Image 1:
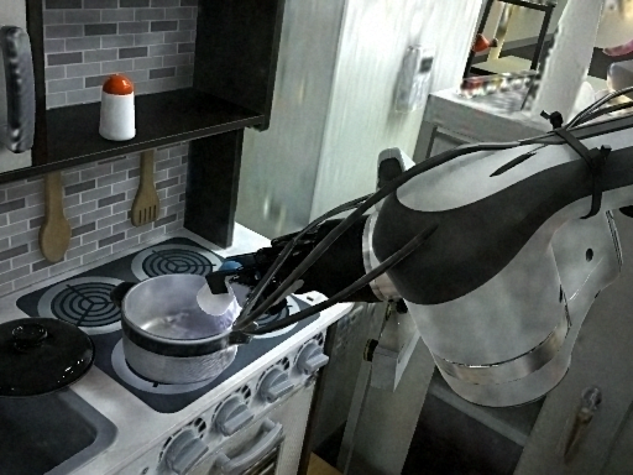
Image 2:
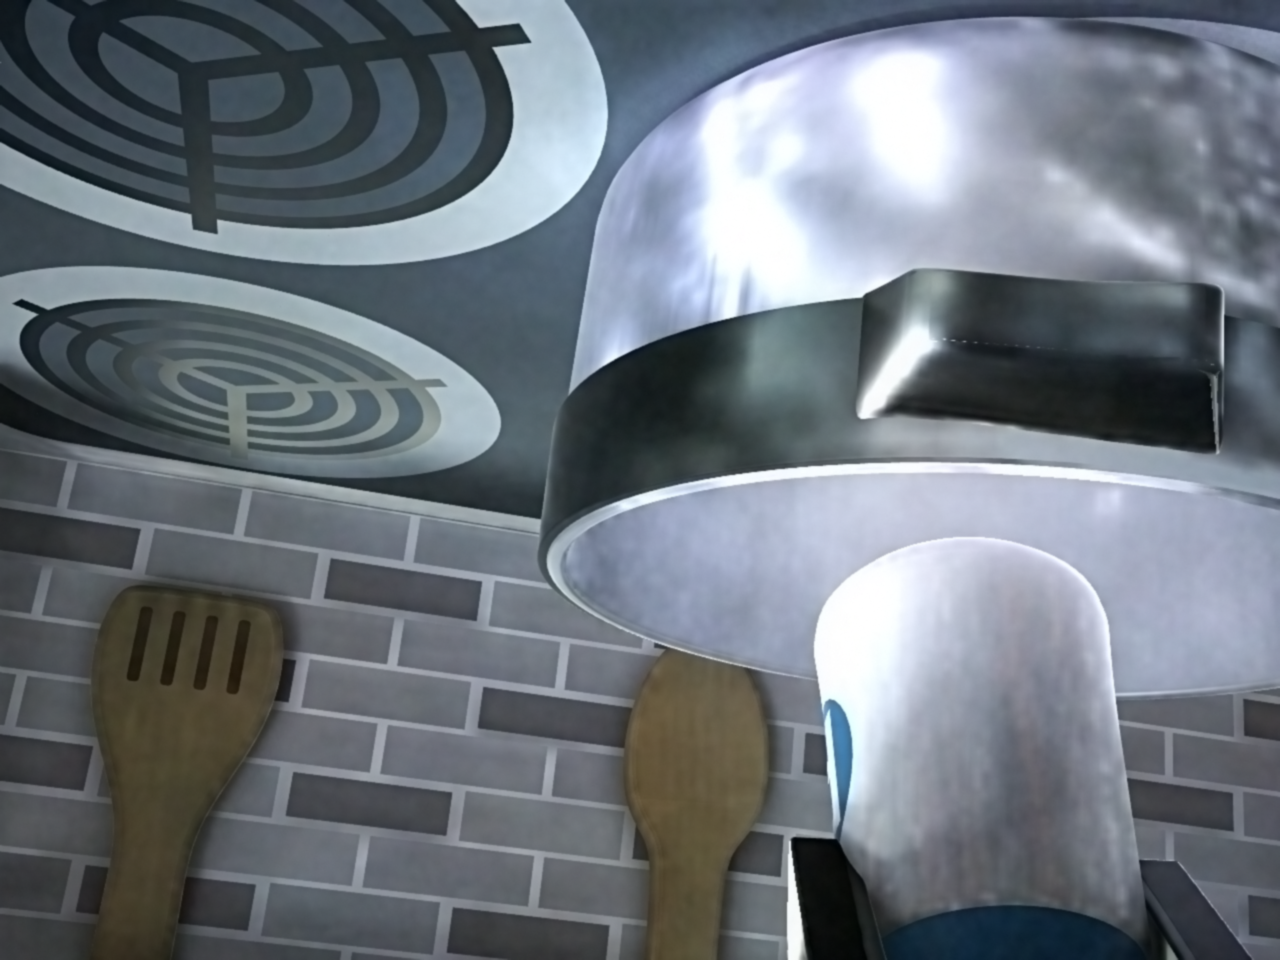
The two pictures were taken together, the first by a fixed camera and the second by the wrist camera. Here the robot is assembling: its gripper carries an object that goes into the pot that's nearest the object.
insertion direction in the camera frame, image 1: [-0.15, 0.88, 0.46]

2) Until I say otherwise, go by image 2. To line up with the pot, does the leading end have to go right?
yes

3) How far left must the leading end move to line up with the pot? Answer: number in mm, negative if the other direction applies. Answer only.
-2.3
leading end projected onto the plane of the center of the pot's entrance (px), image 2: [958, 554]
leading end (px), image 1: [211, 302]
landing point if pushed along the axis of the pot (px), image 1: [210, 309]

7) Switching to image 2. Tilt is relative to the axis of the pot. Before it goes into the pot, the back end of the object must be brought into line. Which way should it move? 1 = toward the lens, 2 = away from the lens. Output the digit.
2

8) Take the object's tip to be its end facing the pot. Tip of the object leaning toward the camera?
No
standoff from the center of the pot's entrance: 8.4 mm

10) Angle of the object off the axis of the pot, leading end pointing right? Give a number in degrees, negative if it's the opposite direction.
-7

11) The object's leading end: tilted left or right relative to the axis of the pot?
left
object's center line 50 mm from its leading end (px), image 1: [233, 273]

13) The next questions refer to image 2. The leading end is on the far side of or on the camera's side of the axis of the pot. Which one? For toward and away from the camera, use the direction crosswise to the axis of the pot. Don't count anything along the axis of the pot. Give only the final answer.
camera's side

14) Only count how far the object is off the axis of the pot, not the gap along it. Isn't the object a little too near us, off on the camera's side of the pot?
Yes
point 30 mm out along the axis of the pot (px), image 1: [185, 279]
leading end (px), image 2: [956, 621]
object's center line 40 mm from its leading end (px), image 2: [993, 923]
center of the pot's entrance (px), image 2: [974, 613]
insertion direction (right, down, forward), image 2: [0.10, -0.94, 0.32]
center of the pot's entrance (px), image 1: [183, 304]

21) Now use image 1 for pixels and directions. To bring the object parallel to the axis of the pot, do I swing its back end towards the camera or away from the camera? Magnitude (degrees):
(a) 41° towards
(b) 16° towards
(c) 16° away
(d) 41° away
c

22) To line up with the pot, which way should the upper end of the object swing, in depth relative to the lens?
Away from the lens
